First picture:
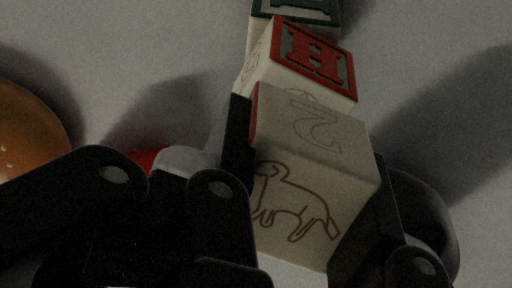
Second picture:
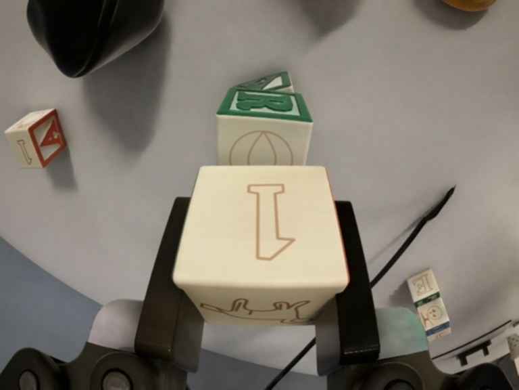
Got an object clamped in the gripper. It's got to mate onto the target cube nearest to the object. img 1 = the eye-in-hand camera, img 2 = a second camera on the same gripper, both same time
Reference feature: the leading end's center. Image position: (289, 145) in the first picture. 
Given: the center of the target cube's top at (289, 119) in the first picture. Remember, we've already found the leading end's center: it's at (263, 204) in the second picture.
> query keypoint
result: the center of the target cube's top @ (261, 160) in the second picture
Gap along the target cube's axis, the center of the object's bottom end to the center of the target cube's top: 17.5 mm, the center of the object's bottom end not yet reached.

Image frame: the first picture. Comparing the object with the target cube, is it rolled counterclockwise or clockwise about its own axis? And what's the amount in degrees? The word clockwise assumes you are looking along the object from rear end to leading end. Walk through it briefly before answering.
Across its leading end, its midline runs from (235, 124) to (340, 164)
Matched to the target cube, that would run from (237, 120) to (338, 168)
So it's rolled about 5° counterclockwise
Answer: 5 degrees counterclockwise
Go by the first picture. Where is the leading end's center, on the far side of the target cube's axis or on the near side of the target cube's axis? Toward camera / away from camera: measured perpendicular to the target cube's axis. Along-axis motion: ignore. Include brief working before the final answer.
The first picture: leading end at (289, 145), target cube at (289, 119)
The second picture: leading end at (263, 204), target cube at (261, 160)
Let g be the gap along the axis, d the offset away from the first picture's camera, and s the offset to the right in the first picture
s ≈ 0.2 mm
In the first picture it looks 6.9 mm out along the axis: 0.56 g + 0.83 d = 6.9
In the second picture it looks 11.9 mm out along the axis: 0.53 g - 0.76 d + 0.38 s = 11.9
Solving: g = 17.4 mm, d = -3.4 mm
Answer: near side
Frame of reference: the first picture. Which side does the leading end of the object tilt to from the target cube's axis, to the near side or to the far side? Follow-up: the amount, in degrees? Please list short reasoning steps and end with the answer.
If it were straight, the object would be seen about 36° from end-on
It's seen about 29° from end-on
Its rear end leans 36 - 29 = 7° to the near side, so its leading end points to the far side
Answer: 7 degrees to the far side
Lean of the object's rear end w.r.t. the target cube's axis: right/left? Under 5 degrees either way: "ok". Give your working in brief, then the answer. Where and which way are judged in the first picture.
Leading end at (289, 145)
30 mm back along its center line: (292, 209)
If it were straight, that would be at (286, 222)
The difference has a component of 6.1 px right
At about 4.42 px/mm, that's 6.1 / 4.42 = 1.4 mm
Its rear end leans asin(1.4 / 30) = 3° that way, so its leading end points left
Answer: ok
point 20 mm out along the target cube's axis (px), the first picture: (287, 160)
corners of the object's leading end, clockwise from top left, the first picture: (257, 76), (366, 120), (317, 205), (215, 168)
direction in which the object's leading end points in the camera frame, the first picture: [0.02, -0.48, 0.88]
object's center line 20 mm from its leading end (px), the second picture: (261, 269)
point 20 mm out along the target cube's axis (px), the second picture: (258, 200)
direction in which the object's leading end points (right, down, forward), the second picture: [0.03, -0.74, 0.68]
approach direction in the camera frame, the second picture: [0.04, -0.64, 0.77]
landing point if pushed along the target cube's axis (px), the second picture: (264, 168)
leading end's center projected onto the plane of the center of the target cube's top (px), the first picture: (290, 109)
